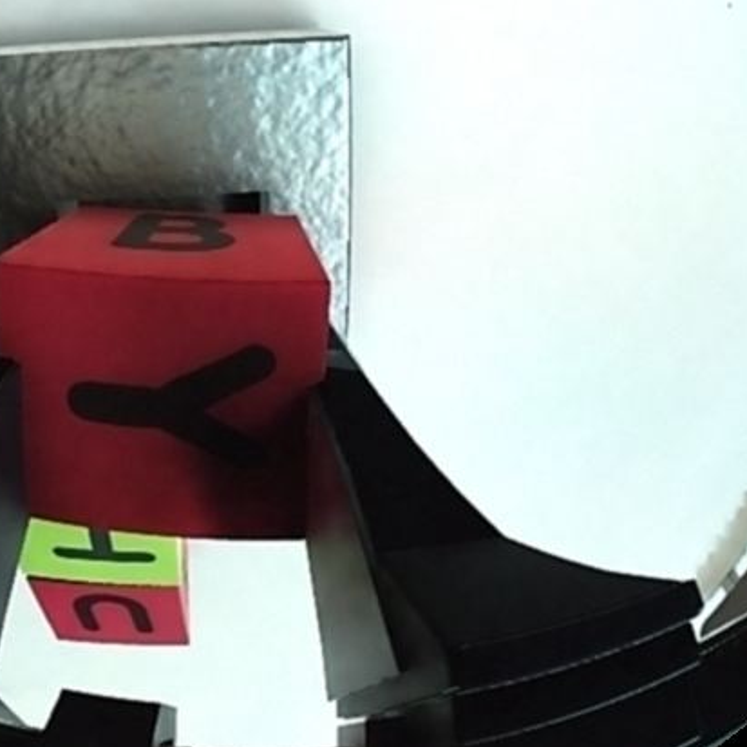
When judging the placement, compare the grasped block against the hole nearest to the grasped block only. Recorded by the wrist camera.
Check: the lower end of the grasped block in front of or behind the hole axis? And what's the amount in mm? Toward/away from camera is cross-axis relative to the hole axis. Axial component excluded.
behind, 0.6 mm
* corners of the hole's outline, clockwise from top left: (55, 201), (269, 190), (274, 363), (85, 371)

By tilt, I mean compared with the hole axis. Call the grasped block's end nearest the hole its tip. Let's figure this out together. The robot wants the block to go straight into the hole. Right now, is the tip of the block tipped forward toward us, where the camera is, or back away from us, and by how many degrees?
Back away from us, 10 degrees.
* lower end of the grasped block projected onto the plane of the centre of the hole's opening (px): (186, 293)

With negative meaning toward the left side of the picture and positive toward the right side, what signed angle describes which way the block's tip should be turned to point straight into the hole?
-5°
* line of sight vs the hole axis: 29 degrees
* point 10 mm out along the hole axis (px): (168, 311)
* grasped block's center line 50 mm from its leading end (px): (156, 422)
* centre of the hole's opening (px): (170, 290)
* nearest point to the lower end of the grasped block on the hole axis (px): (168, 310)
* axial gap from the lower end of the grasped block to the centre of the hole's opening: 9.5 mm

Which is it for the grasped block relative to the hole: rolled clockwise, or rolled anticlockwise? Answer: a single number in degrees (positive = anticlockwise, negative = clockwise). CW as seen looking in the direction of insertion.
-5

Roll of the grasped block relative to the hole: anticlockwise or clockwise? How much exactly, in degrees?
clockwise, 5 degrees
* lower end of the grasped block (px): (186, 313)
